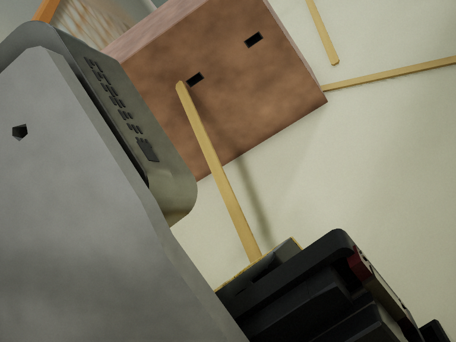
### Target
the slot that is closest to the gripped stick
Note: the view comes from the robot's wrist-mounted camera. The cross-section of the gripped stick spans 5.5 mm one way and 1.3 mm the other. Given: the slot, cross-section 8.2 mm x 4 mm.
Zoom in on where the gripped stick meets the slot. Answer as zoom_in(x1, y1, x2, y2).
zoom_in(140, 40, 240, 140)
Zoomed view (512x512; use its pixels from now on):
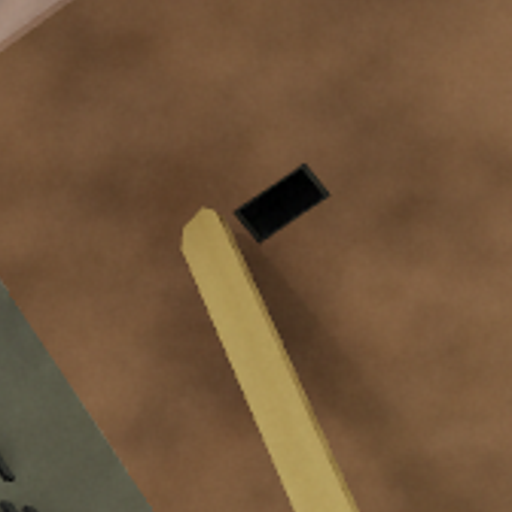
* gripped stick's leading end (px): (197, 220)
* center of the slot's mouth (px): (281, 203)
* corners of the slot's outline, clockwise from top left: (239, 210), (301, 168), (324, 196), (262, 238)
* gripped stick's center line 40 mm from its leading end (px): (302, 457)
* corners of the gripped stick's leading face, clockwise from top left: (207, 202), (216, 207), (187, 239), (178, 233)
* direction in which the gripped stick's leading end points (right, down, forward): [-0.31, -0.68, 0.66]
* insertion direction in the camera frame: [-0.08, -0.58, 0.81]
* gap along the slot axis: 2.3 mm
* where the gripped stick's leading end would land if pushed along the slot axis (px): (197, 210)

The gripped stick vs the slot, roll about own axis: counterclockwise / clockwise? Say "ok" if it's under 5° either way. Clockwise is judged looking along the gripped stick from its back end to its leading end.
counterclockwise

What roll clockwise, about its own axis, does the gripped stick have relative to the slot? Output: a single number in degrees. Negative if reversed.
-11

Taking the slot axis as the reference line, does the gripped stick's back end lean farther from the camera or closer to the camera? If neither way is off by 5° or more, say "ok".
farther

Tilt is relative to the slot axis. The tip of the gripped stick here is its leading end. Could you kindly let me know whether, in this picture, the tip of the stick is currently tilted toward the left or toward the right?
The tip is tilted toward the left.

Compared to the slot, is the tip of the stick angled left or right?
Left.

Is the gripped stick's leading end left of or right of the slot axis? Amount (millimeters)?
left, 8.9 mm

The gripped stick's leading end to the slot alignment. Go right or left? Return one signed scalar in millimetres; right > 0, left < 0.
8.9
